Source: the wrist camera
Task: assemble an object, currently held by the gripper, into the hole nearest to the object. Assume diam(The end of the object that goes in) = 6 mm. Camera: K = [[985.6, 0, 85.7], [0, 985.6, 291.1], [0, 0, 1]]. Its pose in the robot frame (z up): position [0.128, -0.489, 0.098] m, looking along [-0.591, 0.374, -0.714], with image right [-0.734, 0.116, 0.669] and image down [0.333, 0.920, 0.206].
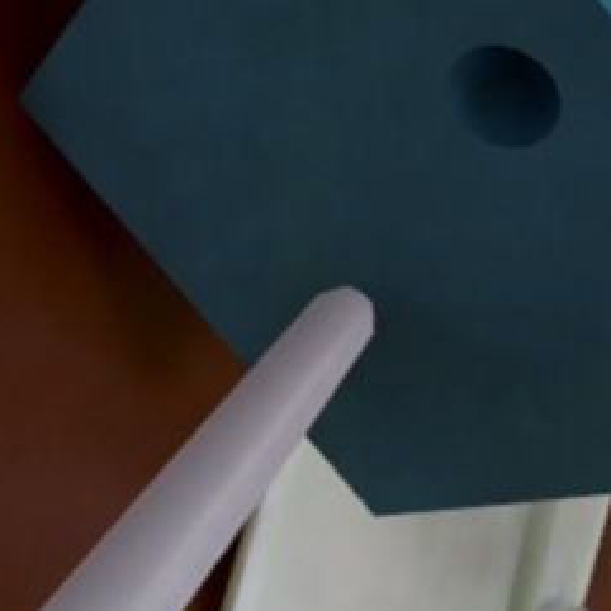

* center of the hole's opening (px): x=501, y=97
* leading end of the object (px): x=355, y=301
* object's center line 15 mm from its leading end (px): x=228, y=464
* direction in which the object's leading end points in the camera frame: [0.63, -0.67, 0.38]
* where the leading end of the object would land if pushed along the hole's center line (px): x=505, y=134
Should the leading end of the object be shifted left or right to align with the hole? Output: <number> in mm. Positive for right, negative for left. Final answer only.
-2
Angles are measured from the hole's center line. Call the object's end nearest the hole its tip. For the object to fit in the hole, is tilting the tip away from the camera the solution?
Yes
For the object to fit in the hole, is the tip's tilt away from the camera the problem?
No
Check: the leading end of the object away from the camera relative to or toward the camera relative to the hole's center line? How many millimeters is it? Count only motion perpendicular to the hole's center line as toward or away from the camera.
2 mm away
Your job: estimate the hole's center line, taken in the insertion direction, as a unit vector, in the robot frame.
[-0.95, -0.31, 0.00]
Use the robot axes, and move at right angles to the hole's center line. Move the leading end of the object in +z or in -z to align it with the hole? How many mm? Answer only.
0 mm
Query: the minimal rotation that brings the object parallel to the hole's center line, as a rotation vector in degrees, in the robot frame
[0, -1, -6]
